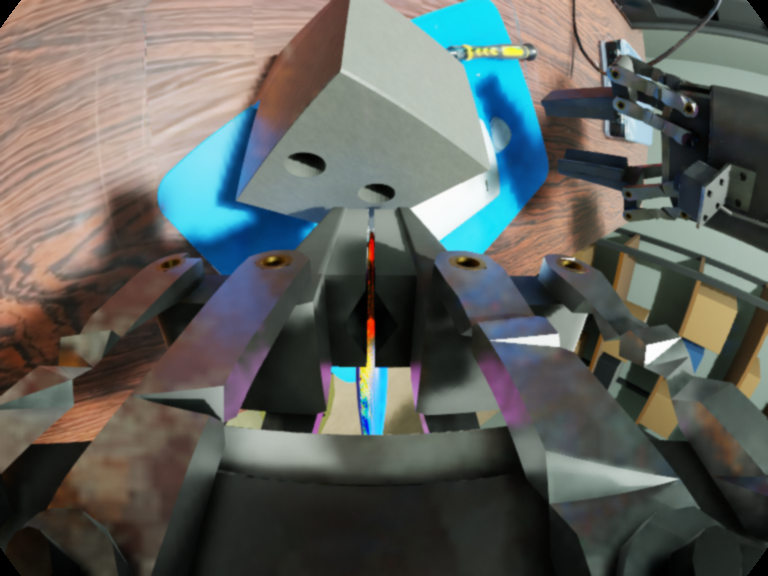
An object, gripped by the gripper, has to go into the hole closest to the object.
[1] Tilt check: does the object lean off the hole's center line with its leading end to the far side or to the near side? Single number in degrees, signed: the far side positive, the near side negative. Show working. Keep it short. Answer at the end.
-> If it were straight, the object would be seen about 65° from end-on
It's seen about 84° from end-on
Its back end leans 84 - 65 = 19° to the far side, so its leading end points to the near side
Final answer: -19
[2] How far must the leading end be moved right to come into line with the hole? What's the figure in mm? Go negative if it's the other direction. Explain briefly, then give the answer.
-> Leading end at x=371, y=231, hole at x=376, y=193
Gap along the axis ≈ 14.6 mm
Pushed straight in, it lands at x=371, y=194
Its miss has a component of 5.0 px left
Scale that way ≈ 2.85 px/mm
Offset = 5.0 / 2.85 = 1.8 mm
Final answer: 1.8
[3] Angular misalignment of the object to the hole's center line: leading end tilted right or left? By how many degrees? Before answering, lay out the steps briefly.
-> Leading end at x=371, y=231
50 mm back along its center line: x=371, y=376
If it were straight, that would be at x=373, y=386
The difference has a component of 2.6 px left
At about 3.06 px/mm, that's 2.6 / 3.06 = 0.8 mm
Its back end leans asin(0.8 / 50) = 1° that way, so its leading end points right
Final answer: 1° right
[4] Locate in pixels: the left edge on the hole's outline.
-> x=357, y=194
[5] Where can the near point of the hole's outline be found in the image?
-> x=376, y=183
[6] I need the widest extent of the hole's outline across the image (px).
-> 37
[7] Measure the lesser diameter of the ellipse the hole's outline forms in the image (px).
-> 19
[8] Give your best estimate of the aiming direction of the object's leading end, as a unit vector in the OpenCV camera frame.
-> [0.00, -1.00, -0.08]
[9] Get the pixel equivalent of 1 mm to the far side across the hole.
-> 1.5
